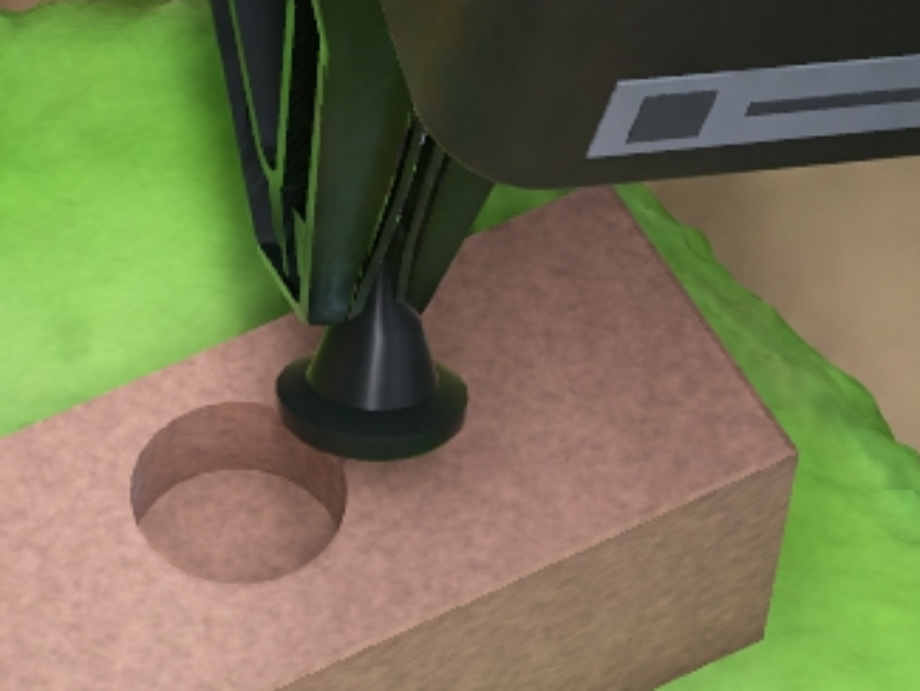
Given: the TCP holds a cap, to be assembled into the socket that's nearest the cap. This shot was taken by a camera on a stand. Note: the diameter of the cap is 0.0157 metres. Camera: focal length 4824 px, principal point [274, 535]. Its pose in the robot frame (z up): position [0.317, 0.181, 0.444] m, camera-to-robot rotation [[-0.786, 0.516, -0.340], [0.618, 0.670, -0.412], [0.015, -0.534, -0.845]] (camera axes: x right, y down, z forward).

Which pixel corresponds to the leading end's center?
[370, 419]
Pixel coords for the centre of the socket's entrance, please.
[238, 492]
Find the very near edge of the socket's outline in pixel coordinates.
[234, 585]
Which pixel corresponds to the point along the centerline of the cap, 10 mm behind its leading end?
[377, 310]
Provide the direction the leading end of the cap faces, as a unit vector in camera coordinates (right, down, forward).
[-0.05, 0.87, 0.50]
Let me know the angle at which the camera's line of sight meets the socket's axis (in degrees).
33 deg
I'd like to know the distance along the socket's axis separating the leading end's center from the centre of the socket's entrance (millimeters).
6.7 mm
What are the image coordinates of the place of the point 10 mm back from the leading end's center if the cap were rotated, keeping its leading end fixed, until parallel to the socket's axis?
[374, 350]
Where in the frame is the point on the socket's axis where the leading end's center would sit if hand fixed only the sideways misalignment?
[239, 447]
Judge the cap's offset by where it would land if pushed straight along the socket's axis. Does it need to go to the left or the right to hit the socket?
left
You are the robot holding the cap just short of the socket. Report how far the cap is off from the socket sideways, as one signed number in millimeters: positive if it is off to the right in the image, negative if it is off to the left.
+10.6 mm
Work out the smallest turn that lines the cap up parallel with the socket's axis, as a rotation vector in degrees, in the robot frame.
[-21, 19, 0]
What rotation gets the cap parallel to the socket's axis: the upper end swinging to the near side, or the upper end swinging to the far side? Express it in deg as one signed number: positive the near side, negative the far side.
+28
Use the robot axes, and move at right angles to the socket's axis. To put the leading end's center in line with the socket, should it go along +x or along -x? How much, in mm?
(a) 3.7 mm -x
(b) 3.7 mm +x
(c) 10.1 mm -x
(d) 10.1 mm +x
d
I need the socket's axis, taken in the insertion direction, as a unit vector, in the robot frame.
[0.00, 0.00, -1.00]
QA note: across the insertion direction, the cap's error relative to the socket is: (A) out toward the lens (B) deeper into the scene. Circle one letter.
B
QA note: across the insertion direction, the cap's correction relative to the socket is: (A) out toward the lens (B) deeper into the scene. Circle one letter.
A
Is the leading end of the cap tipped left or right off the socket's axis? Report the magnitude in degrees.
Left, 1 deg
